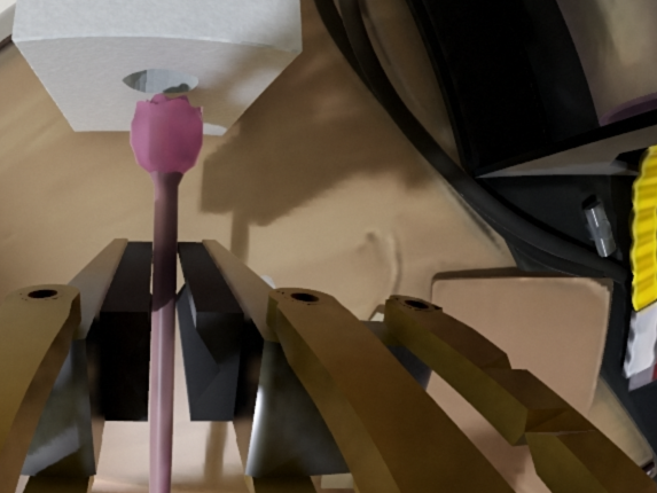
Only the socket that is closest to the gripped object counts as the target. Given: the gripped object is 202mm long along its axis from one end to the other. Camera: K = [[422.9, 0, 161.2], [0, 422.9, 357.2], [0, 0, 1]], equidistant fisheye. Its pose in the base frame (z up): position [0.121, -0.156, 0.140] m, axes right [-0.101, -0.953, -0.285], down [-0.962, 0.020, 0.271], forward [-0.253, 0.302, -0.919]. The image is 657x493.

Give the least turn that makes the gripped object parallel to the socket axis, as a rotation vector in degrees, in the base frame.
[1, 5, 1]
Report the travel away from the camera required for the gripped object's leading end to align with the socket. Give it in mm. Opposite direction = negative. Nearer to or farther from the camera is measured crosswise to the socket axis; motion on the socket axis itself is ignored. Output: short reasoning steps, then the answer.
Leading end at [168, 98], socket at [161, 82]
Gap along the axis ≈ 4.4 mm
Pushed straight in, it lands at [168, 84]
Its miss has a component of 1.8 px away from the camera
Scale that way ≈ 1.15 px/mm
Offset = 1.8 / 1.15 = 1.6 mm
Answer: -1.6
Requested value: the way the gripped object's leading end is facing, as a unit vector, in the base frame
[0.98, -0.15, 0.09]
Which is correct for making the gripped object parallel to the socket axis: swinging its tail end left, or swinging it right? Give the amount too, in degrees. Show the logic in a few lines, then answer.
Leading end at [168, 98]
50 mm back along its center line: [164, 267]
If it were straight, that would be at [162, 269]
The difference has a component of 2.1 px right
At about 3.48 px/mm, that's 2.1 / 3.48 = 0.6 mm
Its tail end leans asin(0.6 / 50) = 1° that way, so its leading end points left
Answer: left, 1 degree
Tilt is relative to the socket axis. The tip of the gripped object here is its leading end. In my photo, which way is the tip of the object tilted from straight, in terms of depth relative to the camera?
Toward the camera
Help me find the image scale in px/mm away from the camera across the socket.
1.2
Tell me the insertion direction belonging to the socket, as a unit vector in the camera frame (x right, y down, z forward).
[0.03, -0.96, -0.29]
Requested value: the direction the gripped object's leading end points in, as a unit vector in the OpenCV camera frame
[0.02, -0.93, -0.38]
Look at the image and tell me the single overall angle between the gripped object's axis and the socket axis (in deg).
5 degrees
